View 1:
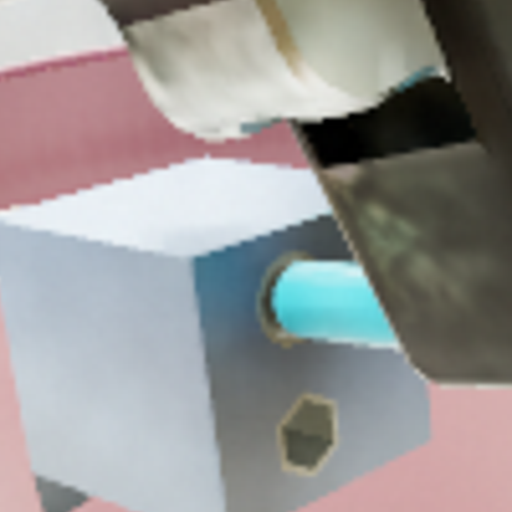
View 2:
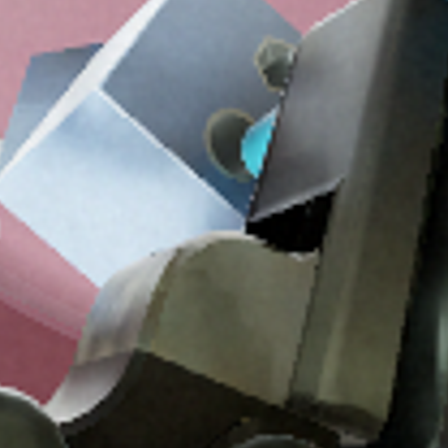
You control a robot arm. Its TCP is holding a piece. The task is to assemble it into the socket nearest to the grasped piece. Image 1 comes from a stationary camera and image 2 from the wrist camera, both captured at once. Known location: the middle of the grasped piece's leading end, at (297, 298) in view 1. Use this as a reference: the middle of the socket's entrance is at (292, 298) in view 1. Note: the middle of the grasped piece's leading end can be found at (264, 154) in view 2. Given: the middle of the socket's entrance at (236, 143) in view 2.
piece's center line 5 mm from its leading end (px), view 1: (334, 302)
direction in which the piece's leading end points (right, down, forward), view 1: [-0.75, -0.08, 0.66]
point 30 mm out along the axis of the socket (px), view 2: (382, 35)
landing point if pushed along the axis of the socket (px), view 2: (248, 166)
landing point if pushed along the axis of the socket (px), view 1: (271, 293)
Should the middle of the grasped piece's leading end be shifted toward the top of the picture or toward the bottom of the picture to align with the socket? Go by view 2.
up
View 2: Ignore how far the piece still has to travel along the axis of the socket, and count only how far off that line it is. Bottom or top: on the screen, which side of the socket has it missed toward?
bottom
